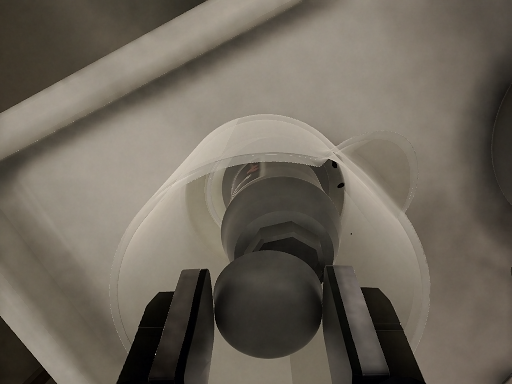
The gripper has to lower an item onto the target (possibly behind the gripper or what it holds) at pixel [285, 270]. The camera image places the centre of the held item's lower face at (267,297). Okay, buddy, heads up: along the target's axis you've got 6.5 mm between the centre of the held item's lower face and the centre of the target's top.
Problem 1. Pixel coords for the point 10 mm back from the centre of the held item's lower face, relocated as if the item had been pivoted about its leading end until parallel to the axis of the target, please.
(268,320)
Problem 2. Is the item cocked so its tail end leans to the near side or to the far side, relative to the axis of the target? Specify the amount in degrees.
3° to the far side
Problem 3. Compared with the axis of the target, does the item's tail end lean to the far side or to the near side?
Far side
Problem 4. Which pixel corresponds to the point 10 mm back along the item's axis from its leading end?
(268,321)
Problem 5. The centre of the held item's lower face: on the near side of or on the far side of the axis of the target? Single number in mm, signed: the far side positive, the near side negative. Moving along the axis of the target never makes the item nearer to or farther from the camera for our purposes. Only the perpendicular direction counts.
4.3
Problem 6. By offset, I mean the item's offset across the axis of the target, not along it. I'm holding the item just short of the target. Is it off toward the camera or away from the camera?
It's off away from the camera.
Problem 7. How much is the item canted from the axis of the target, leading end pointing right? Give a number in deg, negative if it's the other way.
1
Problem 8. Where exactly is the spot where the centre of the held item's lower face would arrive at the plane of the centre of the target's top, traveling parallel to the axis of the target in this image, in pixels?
(267,284)
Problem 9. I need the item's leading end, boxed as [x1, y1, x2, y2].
[213, 250, 322, 340]
